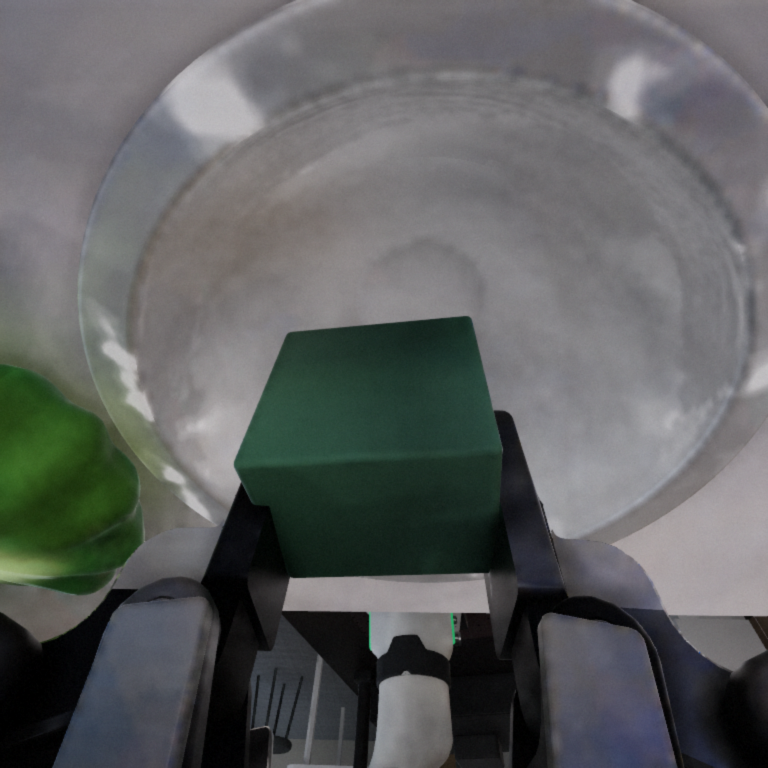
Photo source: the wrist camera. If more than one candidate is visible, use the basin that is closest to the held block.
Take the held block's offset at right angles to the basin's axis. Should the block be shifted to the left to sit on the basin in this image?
No
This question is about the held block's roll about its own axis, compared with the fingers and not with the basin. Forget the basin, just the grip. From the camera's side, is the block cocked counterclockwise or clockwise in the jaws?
counterclockwise
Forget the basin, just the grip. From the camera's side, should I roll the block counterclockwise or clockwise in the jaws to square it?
clockwise
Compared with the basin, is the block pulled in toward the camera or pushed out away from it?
Pulled in
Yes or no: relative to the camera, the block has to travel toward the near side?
No
